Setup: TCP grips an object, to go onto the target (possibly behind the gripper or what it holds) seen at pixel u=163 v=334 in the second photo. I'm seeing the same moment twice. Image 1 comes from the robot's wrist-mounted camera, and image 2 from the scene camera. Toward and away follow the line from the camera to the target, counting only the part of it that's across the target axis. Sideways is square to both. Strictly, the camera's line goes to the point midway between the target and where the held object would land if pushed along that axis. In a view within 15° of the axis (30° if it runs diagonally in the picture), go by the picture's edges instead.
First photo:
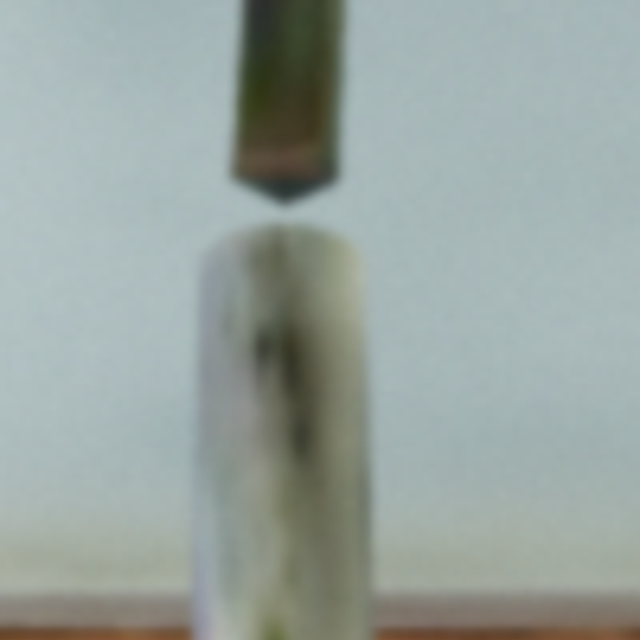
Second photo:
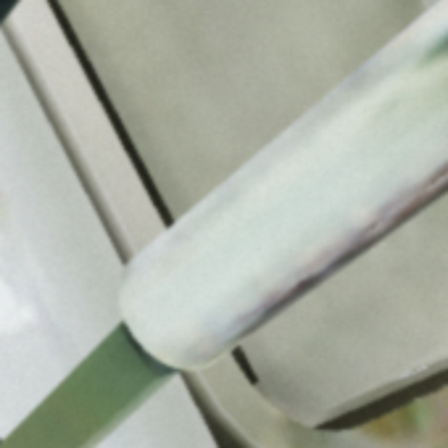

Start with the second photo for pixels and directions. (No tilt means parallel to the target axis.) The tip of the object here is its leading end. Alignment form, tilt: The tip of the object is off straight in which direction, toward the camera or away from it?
The tip is off straight by 4° toward the camera.
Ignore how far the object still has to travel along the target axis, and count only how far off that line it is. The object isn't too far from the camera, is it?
No, it isn't.
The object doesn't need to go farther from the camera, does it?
Yes, it does.
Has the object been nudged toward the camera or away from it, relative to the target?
Toward it
